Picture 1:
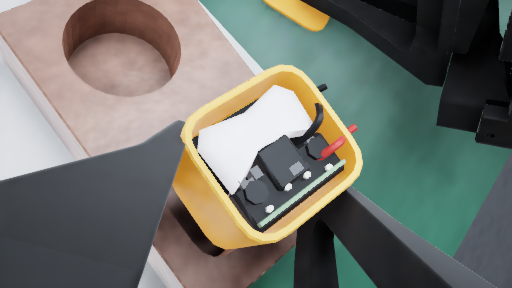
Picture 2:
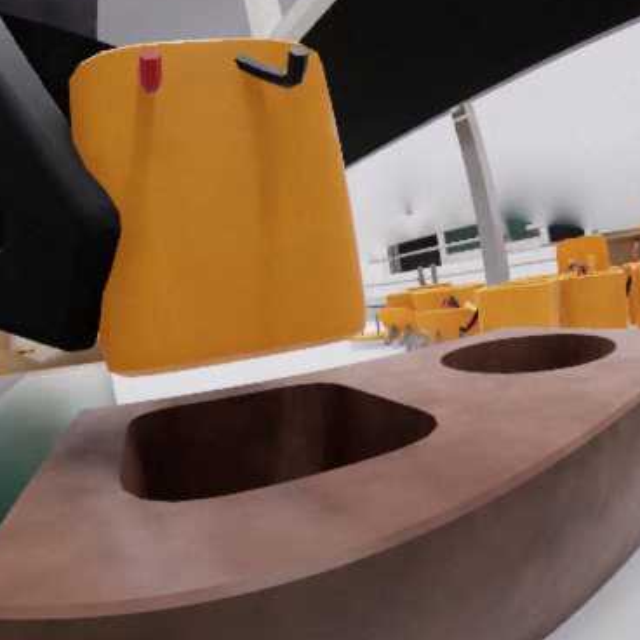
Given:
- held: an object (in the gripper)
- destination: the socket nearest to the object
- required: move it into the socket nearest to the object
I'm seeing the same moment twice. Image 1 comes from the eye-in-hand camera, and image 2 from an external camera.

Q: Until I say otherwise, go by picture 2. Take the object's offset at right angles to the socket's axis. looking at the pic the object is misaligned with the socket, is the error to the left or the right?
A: to the left

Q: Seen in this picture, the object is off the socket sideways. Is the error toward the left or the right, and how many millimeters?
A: Toward the left, 2.7 mm

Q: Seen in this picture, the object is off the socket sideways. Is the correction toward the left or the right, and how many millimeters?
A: Toward the right, 2.7 mm

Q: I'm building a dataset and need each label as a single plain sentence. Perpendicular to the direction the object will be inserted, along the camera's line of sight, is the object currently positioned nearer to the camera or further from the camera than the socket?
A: It is positioned further from the camera.

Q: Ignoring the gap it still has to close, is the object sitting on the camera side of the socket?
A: No

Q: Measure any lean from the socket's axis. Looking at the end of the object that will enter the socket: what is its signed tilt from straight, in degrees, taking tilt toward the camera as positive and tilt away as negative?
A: 2°

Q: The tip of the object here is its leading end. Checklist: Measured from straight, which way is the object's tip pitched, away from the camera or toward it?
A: The tip is pitched 2° toward the camera.

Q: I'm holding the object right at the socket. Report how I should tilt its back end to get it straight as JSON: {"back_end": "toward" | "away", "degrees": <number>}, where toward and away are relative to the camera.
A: {"back_end": "toward", "degrees": 2}
